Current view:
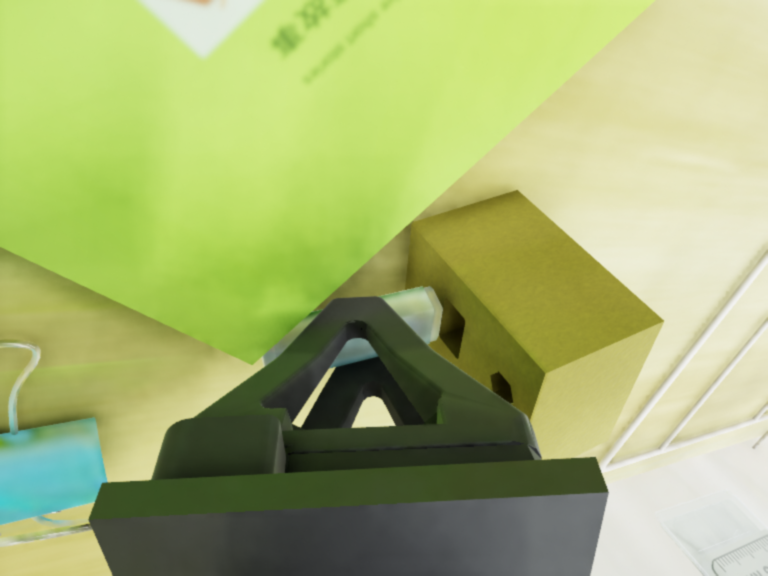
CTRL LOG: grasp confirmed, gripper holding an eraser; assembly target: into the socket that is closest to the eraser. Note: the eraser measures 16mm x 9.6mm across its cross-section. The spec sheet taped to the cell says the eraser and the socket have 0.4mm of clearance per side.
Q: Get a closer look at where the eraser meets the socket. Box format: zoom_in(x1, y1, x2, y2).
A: zoom_in(210, 180, 470, 440)
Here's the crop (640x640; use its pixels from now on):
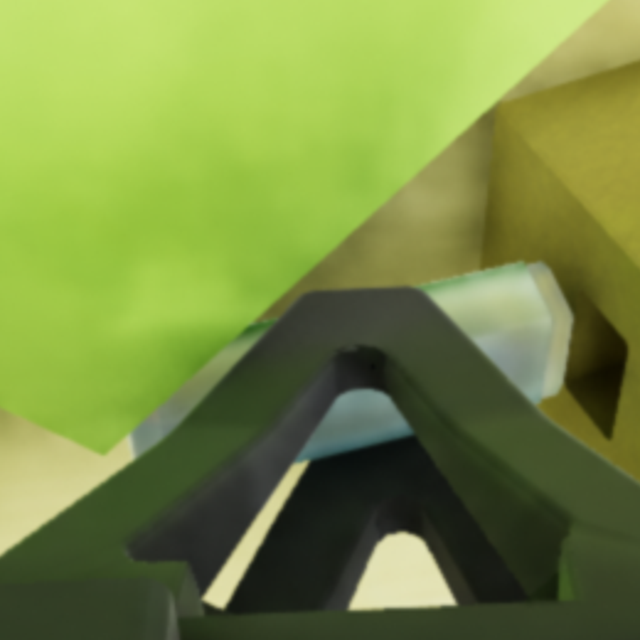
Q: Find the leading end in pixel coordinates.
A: (555, 327)
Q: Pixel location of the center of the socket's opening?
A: (595, 366)
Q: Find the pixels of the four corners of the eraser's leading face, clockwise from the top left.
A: (547, 257), (576, 314), (563, 395), (536, 339)
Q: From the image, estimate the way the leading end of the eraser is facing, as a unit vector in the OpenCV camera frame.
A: [0.95, -0.21, 0.24]
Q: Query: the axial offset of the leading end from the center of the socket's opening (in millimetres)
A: 2 mm
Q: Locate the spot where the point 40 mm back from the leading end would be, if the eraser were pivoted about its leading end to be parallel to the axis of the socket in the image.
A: (242, 443)
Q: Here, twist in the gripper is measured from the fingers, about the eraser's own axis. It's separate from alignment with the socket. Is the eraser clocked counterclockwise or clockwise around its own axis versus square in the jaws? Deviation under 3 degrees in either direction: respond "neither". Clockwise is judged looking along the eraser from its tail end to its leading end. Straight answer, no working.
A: clockwise
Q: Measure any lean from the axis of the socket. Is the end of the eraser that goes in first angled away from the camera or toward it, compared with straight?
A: toward
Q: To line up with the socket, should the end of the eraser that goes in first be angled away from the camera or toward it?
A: away
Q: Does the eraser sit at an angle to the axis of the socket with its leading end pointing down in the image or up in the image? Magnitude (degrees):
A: down, 6.7 degrees
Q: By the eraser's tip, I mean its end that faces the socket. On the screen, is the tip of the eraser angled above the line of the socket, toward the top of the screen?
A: No
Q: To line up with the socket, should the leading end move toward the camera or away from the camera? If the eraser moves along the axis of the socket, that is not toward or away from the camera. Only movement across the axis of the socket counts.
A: toward
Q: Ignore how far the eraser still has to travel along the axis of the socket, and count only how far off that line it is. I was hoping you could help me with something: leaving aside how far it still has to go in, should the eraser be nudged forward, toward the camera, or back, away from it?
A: forward
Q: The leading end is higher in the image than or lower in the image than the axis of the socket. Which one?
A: higher
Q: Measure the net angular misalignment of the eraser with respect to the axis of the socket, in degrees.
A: 10.6 degrees
